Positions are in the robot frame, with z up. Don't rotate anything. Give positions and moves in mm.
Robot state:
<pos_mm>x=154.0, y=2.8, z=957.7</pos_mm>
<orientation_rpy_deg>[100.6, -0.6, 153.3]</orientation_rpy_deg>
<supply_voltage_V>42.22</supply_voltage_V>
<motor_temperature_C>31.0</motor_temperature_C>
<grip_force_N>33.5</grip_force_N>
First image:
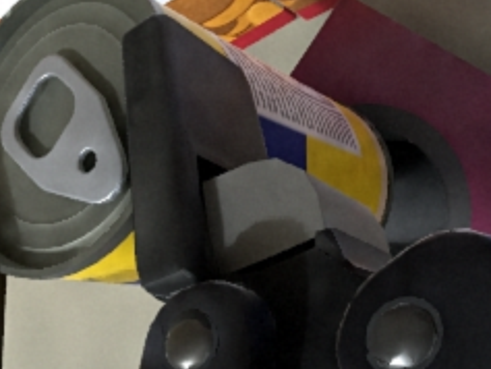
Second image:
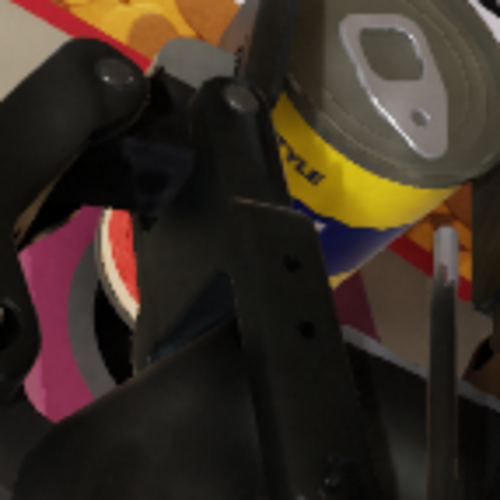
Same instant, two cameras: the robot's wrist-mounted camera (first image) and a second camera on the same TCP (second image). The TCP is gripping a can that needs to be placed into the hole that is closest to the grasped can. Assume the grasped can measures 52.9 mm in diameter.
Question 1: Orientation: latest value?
[100.6, -0.6, 153.3]
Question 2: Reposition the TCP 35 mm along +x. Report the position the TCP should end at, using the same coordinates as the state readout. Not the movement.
x=189.0, y=2.8, z=957.7
